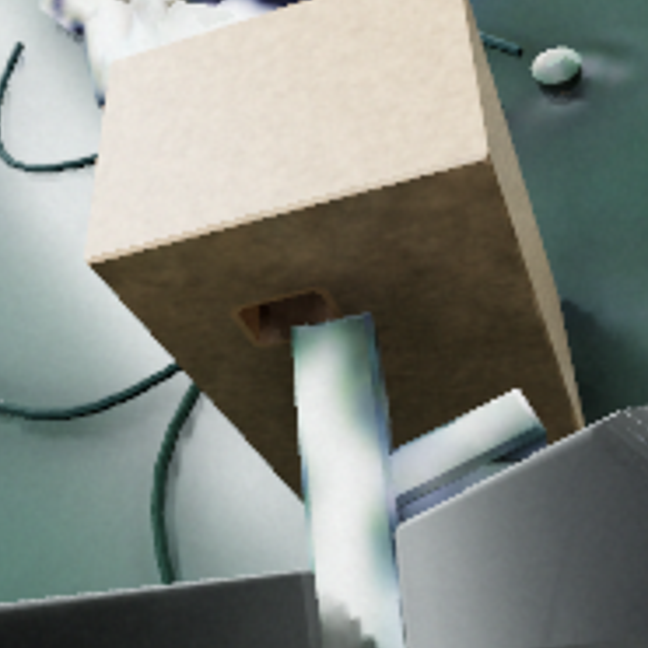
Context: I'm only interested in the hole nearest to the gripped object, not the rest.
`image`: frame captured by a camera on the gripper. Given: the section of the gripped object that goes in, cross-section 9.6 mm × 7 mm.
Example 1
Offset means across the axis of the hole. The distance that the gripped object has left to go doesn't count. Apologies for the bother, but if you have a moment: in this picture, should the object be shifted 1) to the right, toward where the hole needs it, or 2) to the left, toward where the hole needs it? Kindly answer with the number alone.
2
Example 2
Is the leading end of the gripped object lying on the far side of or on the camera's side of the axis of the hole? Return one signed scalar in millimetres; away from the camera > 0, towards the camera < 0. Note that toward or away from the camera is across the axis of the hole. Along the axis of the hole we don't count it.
-3
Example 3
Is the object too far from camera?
No
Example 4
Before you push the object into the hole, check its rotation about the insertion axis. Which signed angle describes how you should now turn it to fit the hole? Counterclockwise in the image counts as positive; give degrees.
+8°
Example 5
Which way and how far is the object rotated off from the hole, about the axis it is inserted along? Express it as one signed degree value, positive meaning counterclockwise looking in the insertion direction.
-8°
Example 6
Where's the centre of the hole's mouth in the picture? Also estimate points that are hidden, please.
[289, 318]
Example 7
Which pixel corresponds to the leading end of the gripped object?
[336, 332]
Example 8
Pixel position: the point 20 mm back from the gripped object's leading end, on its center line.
[342, 493]
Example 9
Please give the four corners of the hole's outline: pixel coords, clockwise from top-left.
[235, 310], [318, 289], [341, 326], [261, 345]
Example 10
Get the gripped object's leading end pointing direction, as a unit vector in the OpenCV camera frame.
[-0.06, -0.82, 0.57]
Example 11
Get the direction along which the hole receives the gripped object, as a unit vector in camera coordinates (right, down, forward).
[-0.06, -0.81, 0.58]
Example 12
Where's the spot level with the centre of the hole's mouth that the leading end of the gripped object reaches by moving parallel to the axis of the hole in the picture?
[335, 302]
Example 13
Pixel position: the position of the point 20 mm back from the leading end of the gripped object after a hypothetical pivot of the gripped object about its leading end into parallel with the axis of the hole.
[343, 492]
